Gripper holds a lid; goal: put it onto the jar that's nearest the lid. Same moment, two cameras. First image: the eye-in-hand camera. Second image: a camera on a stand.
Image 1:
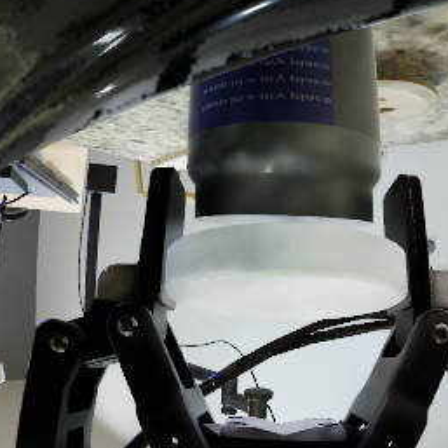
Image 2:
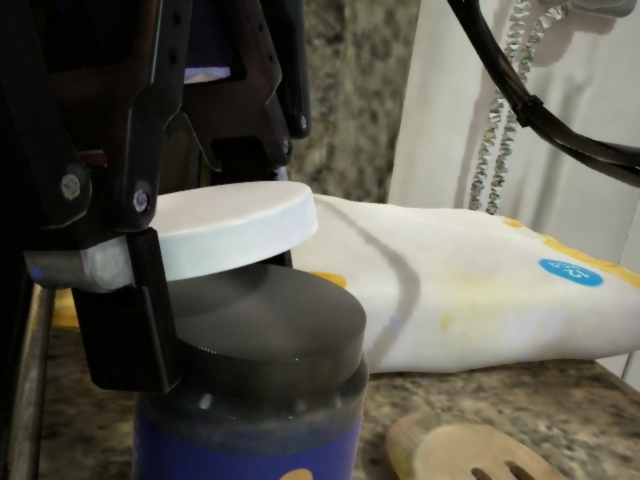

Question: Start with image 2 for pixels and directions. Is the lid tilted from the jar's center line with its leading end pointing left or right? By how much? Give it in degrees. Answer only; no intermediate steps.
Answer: 15° right
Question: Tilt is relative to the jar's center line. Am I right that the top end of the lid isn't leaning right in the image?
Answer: Yes
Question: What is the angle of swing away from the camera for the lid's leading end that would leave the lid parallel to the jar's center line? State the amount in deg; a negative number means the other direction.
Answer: 7
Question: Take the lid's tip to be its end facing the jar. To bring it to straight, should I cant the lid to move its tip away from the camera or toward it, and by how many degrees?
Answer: Tip away from the camera, 7°
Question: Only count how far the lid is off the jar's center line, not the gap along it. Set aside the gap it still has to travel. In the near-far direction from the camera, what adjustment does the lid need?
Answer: Move it nearer the camera.
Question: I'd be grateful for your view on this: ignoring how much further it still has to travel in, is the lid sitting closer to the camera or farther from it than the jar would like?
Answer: farther
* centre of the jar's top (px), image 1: (284, 224)
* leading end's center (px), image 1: (286, 263)
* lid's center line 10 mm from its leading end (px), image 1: (285, 299)
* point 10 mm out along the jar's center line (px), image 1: (283, 255)
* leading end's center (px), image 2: (200, 244)
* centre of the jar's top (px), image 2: (260, 302)
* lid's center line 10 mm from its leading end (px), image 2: (192, 209)
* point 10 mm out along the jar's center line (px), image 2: (264, 269)
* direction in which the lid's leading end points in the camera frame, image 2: [0.15, 0.96, 0.25]
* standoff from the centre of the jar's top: 12.4 mm
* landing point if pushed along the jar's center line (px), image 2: (197, 285)
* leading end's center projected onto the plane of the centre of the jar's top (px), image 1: (287, 219)
